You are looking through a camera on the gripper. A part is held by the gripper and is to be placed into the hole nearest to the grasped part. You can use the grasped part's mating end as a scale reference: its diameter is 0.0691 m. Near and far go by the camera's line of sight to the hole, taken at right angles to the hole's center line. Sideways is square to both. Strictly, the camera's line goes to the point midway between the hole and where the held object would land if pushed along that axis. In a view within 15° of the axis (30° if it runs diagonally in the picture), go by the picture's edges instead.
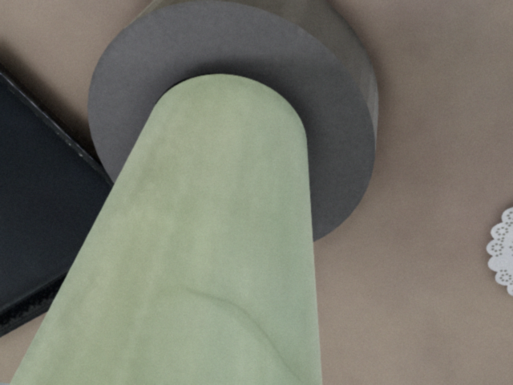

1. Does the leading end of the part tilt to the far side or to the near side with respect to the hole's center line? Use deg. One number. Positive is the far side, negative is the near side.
-4
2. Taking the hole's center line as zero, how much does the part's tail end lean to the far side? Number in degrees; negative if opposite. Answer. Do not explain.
+4
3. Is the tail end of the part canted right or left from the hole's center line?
right
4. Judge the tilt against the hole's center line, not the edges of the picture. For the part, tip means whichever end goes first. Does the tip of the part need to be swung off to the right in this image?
Yes.
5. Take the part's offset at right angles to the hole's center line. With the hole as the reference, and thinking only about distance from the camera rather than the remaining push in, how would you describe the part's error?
Closer to the camera than the target
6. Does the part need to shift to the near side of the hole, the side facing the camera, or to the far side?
far
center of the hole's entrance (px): [225, 148]
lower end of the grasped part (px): [228, 138]
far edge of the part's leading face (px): [204, 187]
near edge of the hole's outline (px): [255, 83]
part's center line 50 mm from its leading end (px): [209, 226]
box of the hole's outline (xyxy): [148, 73, 305, 211]
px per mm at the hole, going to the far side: 1.8
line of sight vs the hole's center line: 37°
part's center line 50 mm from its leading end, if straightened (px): [192, 213]
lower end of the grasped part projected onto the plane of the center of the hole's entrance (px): [231, 130]
